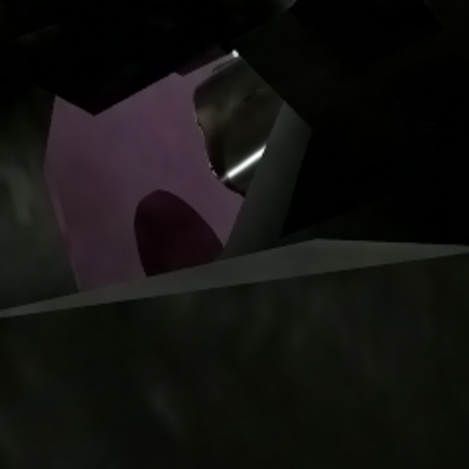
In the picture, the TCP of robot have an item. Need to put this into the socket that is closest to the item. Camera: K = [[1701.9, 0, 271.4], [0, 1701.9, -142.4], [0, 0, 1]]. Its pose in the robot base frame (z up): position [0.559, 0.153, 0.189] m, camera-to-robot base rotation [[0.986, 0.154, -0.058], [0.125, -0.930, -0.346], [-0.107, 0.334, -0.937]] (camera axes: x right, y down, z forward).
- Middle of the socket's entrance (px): (191, 269)
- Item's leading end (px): (241, 140)
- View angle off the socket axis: 64°
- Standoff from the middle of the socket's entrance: 11 mm
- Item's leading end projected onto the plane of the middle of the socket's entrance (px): (151, 195)
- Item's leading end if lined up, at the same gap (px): (283, 215)
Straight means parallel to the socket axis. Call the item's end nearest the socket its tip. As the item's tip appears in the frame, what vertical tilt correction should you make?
Tip tilted down
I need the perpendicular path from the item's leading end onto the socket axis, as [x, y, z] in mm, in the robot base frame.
[4.9, -5.2, 3.2]
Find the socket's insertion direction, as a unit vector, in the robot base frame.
[-0.72, -0.69, 0.00]
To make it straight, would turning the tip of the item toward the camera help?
Yes
